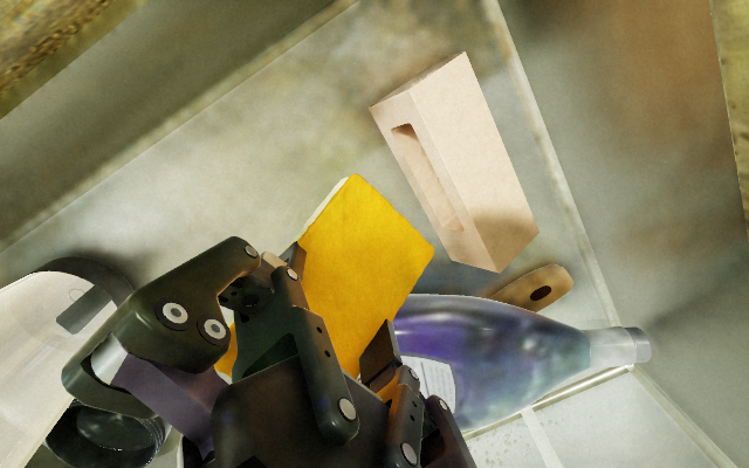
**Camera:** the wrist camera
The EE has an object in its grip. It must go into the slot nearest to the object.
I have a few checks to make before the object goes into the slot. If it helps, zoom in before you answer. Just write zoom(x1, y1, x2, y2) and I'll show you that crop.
zoom(220, 30, 550, 360)
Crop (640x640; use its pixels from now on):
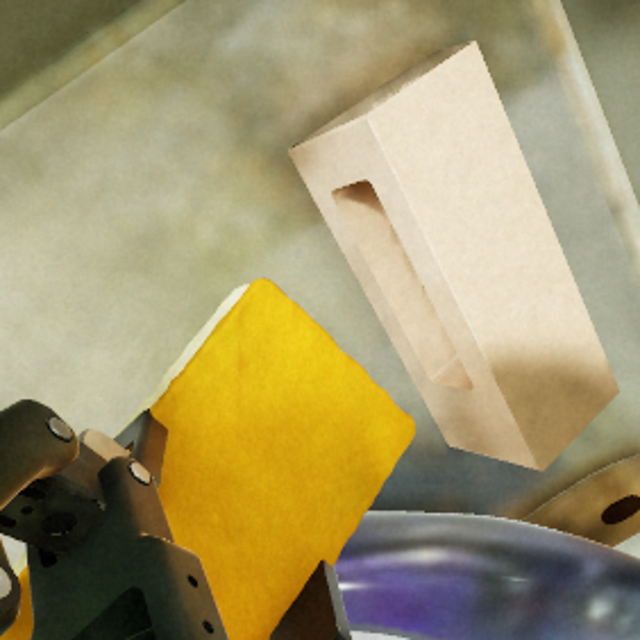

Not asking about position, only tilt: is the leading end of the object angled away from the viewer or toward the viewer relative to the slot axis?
Away

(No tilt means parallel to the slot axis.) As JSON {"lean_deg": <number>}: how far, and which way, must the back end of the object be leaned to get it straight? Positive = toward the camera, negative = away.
{"lean_deg": -2.2}

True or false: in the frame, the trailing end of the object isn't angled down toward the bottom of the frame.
False

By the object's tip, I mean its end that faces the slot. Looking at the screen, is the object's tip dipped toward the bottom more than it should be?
No

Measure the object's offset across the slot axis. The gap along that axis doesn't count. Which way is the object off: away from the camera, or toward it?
away

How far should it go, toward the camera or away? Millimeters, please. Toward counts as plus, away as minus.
+11.2 mm

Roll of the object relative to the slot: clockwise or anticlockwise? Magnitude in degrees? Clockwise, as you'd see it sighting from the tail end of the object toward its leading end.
Anticlockwise, 4.5°

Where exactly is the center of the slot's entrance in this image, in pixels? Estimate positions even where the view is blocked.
(403, 292)

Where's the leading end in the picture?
(333, 354)

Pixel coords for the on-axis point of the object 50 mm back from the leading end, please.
(238, 488)

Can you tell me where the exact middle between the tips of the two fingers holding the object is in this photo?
(221, 505)

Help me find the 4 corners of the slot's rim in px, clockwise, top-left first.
(328, 190), (368, 178), (476, 390), (431, 383)

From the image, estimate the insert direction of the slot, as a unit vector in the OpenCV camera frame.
[0.74, -0.60, 0.31]

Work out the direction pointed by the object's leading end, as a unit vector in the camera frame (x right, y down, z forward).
[0.55, -0.77, 0.33]

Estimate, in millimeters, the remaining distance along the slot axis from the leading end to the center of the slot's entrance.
25.6 mm

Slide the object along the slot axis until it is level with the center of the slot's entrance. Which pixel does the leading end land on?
(392, 306)
